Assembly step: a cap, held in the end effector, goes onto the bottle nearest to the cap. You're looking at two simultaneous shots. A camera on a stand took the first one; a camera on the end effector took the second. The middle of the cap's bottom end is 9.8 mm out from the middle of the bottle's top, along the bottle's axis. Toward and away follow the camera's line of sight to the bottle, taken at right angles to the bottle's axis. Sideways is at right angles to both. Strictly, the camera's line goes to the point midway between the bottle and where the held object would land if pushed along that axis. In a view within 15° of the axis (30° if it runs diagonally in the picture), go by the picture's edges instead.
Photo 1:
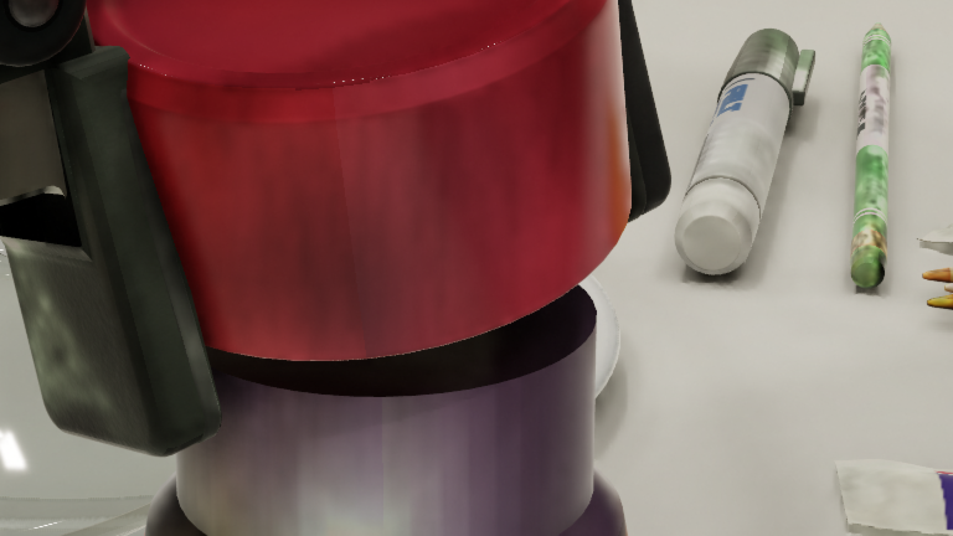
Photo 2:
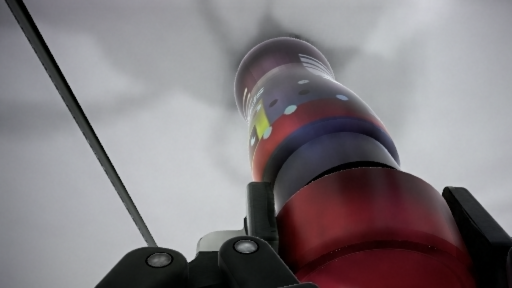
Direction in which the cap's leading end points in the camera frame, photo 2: [0.02, -0.54, 0.84]
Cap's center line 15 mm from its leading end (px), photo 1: (353, 79)
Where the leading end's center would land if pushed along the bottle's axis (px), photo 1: (372, 312)
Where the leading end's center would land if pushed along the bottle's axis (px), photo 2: (349, 218)

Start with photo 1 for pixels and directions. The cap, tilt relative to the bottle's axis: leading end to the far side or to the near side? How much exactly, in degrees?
10 deg to the far side
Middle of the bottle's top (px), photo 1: (382, 312)
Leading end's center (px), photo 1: (371, 218)
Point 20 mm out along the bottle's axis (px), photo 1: (379, 117)
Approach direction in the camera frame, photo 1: [0.00, 0.94, 0.35]
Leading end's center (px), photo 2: (359, 239)
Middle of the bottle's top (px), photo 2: (351, 220)
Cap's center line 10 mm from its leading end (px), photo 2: (364, 264)

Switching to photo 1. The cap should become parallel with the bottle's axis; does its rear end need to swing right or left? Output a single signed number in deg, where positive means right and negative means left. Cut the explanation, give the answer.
+6

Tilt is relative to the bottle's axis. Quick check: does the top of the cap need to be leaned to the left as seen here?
No.
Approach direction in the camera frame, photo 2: [-0.16, -0.47, 0.87]
